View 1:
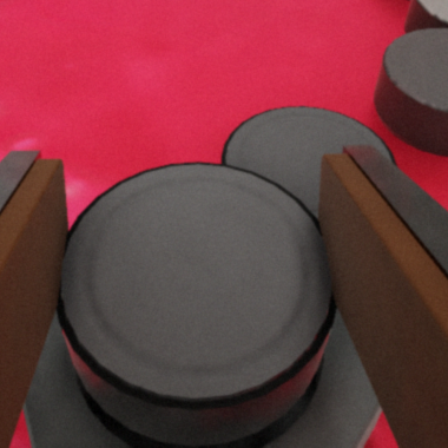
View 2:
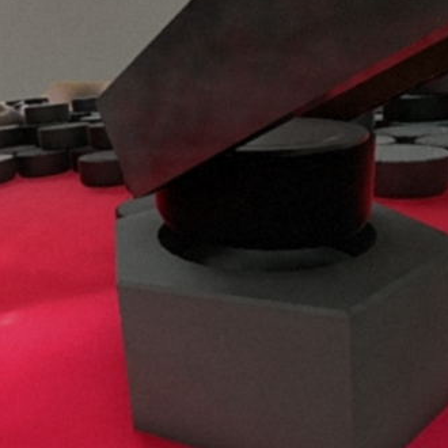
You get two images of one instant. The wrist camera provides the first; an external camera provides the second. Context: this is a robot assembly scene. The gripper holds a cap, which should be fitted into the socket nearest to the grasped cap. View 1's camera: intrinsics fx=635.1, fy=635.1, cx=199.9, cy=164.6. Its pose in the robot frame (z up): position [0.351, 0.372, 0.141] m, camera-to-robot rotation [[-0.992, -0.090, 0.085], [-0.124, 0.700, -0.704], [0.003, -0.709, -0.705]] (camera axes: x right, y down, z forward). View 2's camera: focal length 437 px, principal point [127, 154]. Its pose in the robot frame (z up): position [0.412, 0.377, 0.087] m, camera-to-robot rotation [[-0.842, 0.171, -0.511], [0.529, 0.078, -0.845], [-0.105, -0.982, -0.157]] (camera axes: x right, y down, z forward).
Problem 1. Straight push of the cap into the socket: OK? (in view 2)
No. Tilt the cap's upper end 3° left and 2° away from the camera, pivoting on its bottom. Then push it straight in.
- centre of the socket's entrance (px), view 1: [198, 333]
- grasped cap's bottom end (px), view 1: [196, 320]
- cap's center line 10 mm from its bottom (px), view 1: [196, 282]
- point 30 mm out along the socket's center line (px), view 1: [198, 188]
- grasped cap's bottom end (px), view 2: [256, 210]
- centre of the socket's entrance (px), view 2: [259, 227]
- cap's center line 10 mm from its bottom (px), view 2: [256, 153]
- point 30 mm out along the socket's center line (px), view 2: [248, 51]
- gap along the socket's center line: 3.2 mm
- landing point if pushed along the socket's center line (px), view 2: [257, 227]
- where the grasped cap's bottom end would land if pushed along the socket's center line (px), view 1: [196, 332]
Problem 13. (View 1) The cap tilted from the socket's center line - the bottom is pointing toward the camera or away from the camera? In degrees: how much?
away, 4°
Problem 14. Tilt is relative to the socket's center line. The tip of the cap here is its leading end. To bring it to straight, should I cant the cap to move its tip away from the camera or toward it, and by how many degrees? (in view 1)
Tip toward the camera, 4°
